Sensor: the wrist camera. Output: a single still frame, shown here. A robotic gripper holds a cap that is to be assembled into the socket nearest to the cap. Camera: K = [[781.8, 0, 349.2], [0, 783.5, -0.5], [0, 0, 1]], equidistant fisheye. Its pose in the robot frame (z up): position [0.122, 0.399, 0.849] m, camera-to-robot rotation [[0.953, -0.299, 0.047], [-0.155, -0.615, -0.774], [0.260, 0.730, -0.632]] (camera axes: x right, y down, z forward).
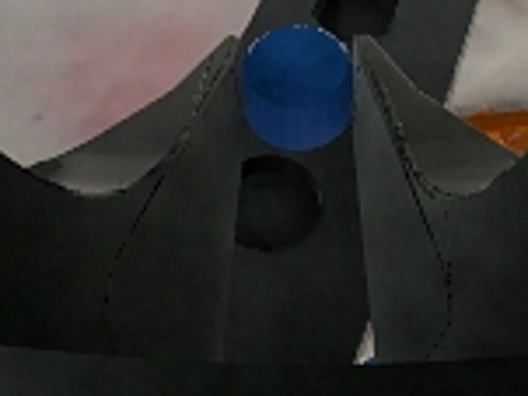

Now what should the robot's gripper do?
Move the cap 9.2 mm left and 6.8 mm toward the camera. Then guide it straight in.
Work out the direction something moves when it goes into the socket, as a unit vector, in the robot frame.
[-0.17, -0.99, 0.00]
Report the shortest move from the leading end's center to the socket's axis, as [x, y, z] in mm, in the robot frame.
[-9.7, 1.6, 5.8]
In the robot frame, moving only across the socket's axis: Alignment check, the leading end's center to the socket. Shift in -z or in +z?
+z
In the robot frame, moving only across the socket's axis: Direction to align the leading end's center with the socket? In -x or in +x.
-x
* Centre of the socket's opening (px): x=267, y=201
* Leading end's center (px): x=299, y=103
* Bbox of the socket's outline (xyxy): [214, 155, 321, 250]
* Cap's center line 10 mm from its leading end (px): x=296, y=73
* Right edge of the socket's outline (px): x=320, y=194
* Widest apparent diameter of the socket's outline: 107 px
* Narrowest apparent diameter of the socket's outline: 95 px
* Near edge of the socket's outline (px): x=273, y=250
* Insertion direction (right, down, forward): [-0.01, 0.66, 0.76]
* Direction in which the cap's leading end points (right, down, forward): [-0.01, 0.66, 0.75]
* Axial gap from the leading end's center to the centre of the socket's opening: 27.2 mm
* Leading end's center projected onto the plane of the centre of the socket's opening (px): x=304, y=169
